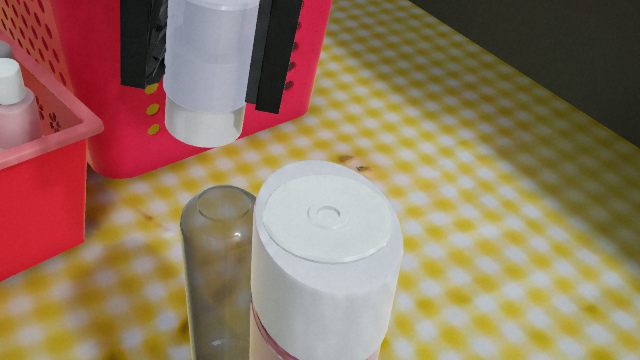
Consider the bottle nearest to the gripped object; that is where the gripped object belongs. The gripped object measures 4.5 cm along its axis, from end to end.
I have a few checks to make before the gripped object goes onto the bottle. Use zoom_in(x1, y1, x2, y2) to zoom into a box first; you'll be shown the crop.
zoom_in(0, 0, 330, 330)
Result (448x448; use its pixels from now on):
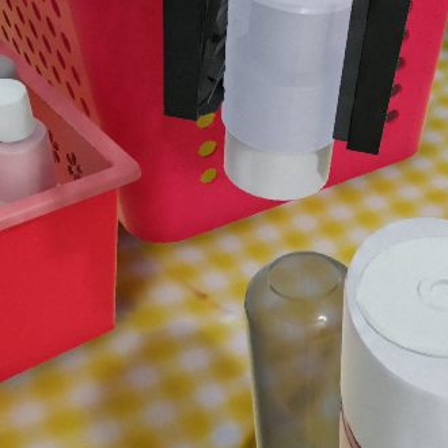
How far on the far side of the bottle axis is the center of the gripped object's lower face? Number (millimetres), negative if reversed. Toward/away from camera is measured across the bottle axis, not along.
-1
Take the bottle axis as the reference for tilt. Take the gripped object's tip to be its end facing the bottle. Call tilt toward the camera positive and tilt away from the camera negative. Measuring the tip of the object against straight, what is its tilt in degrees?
-2.9°
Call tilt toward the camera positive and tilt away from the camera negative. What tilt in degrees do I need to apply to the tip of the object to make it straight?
+2.9°
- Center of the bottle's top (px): (304, 273)
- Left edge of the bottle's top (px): (267, 275)
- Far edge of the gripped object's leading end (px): (276, 137)
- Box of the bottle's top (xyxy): [267, 250, 340, 297]
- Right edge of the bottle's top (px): (340, 272)
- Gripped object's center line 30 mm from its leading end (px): (289, 47)
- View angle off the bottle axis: 49.1 deg
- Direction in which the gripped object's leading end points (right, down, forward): [-0.20, 0.74, 0.64]
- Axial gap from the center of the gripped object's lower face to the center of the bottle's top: 32 mm
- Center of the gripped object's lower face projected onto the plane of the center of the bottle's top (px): (281, 276)
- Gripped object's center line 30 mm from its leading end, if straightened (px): (271, 43)
